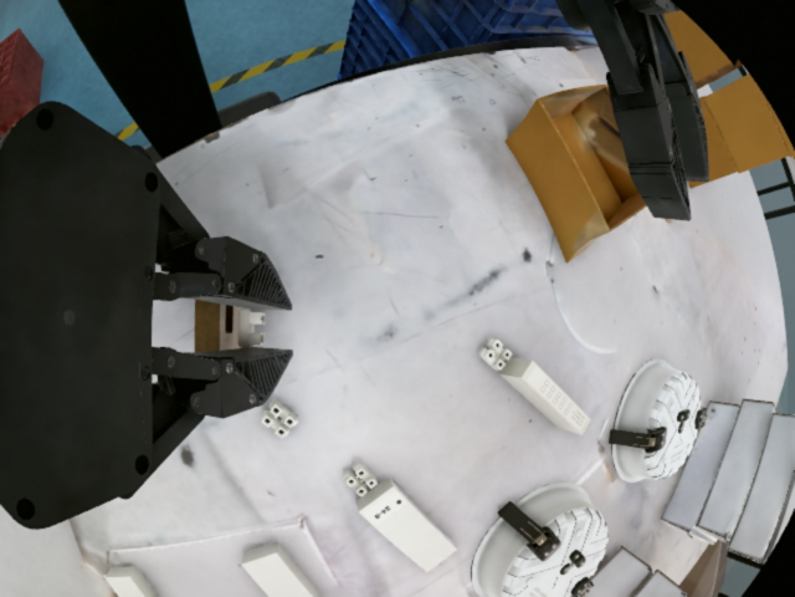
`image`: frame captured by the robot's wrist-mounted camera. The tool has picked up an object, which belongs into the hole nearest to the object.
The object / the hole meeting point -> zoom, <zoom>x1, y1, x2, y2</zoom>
<zoom>170, 260, 300, 390</zoom>
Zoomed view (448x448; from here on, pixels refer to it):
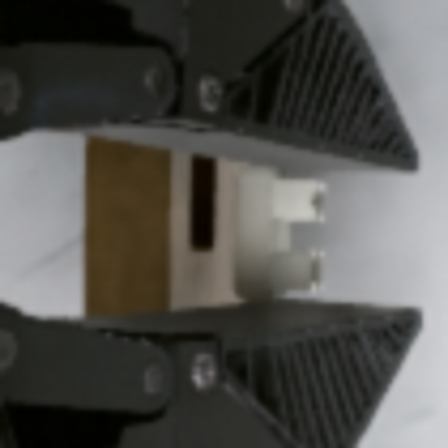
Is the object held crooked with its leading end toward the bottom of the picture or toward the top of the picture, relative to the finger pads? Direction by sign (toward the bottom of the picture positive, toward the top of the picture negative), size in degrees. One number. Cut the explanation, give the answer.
0.0
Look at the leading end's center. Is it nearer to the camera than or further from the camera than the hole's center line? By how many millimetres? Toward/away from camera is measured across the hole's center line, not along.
Hard to tell from this view: somewhere between 3.0 mm nearer and 11.0 mm further. A closer look or another angle would help.
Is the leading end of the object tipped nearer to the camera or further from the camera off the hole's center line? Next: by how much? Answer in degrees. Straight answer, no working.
0.0 deg
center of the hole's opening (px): (203, 177)
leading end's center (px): (240, 233)
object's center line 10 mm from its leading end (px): (296, 235)
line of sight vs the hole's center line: 77.0 deg
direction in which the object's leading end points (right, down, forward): [-0.97, -0.03, -0.25]
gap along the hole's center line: 6.2 mm
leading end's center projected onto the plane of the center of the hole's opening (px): (206, 232)
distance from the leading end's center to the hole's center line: 9.8 mm
